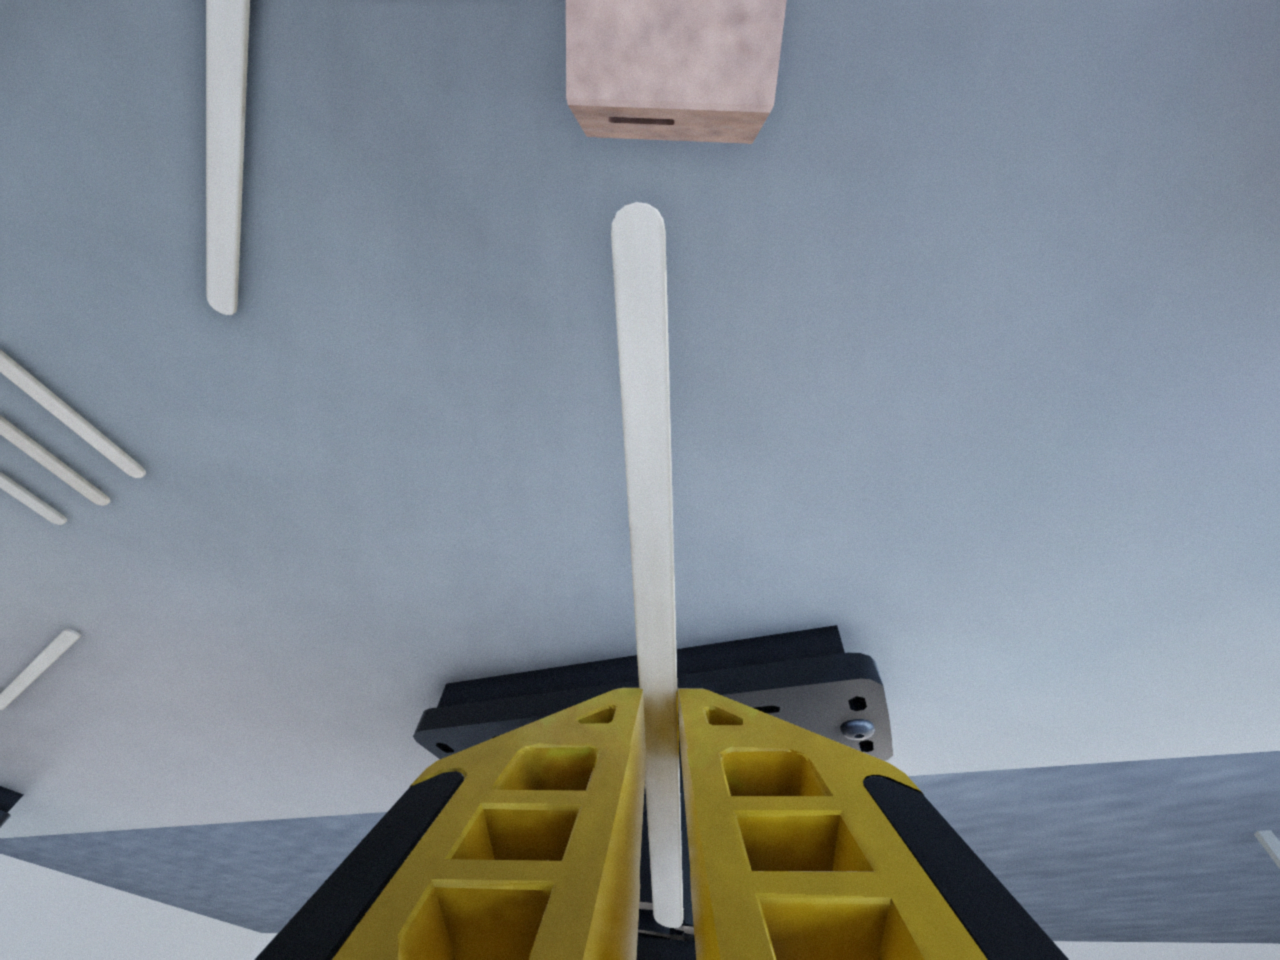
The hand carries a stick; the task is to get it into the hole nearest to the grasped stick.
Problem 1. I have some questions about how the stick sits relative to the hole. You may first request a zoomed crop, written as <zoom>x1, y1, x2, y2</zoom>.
<zoom>410, 20, 800, 410</zoom>
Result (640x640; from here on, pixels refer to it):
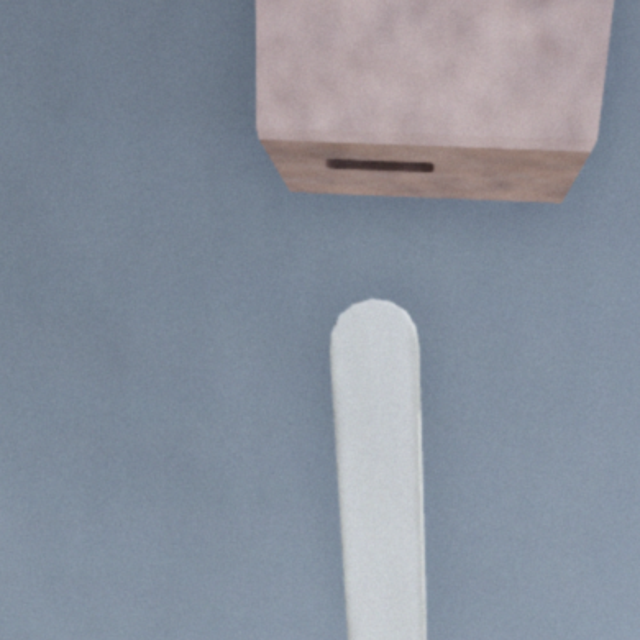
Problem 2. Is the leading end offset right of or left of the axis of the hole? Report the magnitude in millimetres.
0 mm
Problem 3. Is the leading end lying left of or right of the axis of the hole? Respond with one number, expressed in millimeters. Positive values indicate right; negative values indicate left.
0
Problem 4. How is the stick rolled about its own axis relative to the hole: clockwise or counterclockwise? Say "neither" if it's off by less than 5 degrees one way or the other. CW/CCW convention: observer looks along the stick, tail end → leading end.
Counterclockwise
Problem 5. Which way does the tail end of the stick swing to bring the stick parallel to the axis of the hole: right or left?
Left
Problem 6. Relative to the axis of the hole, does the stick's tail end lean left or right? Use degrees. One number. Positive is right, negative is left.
5
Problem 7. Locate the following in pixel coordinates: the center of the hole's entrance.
(379, 165)
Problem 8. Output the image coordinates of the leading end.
(372, 300)
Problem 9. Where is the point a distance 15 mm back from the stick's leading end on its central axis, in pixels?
(381, 517)
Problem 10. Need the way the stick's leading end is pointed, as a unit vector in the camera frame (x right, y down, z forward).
[-0.05, -0.93, -0.37]
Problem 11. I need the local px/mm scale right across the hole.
14.7
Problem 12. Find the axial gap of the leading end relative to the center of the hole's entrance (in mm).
8
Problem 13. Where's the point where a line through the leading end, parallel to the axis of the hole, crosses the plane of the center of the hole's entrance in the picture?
(377, 163)
